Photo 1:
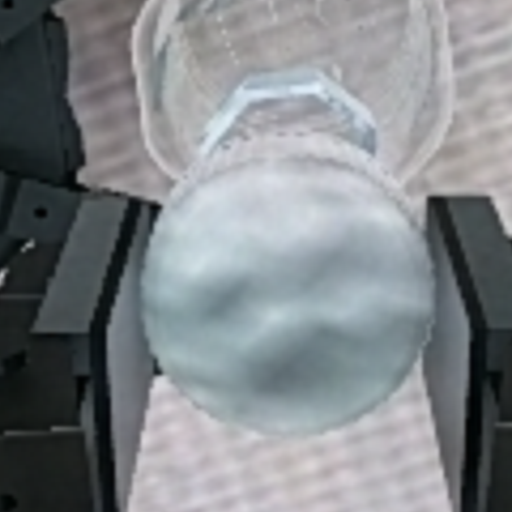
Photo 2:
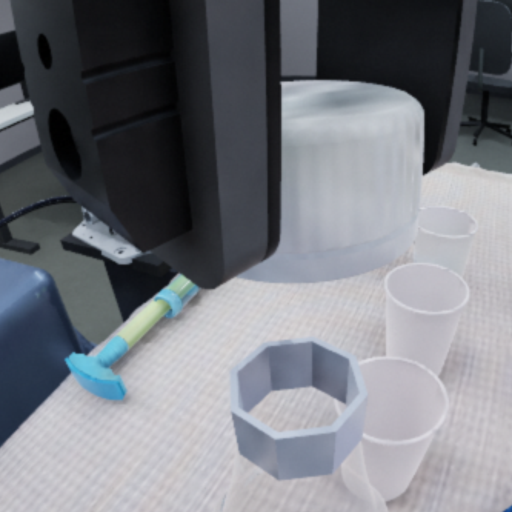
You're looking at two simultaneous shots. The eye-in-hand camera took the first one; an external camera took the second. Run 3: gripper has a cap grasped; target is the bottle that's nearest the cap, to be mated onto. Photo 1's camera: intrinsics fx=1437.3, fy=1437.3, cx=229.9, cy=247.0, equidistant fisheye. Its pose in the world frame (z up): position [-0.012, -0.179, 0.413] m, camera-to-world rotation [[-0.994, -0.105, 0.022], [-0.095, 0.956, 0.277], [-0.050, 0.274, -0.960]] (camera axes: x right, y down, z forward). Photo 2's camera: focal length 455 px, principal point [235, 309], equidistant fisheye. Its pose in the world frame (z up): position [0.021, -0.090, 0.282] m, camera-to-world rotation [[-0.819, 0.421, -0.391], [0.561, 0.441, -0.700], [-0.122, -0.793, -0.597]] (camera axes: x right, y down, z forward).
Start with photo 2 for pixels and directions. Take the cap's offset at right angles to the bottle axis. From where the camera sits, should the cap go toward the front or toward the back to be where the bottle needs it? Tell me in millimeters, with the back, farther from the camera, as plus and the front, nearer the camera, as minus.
+2.0 mm

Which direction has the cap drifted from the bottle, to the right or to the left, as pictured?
It has drifted to the right.

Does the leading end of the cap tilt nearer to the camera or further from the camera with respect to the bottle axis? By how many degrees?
nearer, 1.3°

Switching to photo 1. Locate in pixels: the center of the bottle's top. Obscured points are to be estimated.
[290, 173]

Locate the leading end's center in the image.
[287, 261]

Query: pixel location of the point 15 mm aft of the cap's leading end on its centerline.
[287, 298]

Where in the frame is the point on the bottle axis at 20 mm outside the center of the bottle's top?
[288, 209]

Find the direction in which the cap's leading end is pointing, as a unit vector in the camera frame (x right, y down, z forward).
[0.04, -0.25, 0.97]

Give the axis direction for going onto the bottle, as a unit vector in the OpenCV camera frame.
[0.05, -0.27, 0.96]

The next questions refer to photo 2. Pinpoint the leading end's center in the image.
[300, 221]

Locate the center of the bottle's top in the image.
[296, 382]

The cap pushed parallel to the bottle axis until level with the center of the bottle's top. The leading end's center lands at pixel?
[307, 390]

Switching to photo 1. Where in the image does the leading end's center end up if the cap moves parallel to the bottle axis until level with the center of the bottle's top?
[290, 192]

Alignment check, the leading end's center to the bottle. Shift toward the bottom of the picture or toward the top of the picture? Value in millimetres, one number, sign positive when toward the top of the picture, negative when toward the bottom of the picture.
2.8
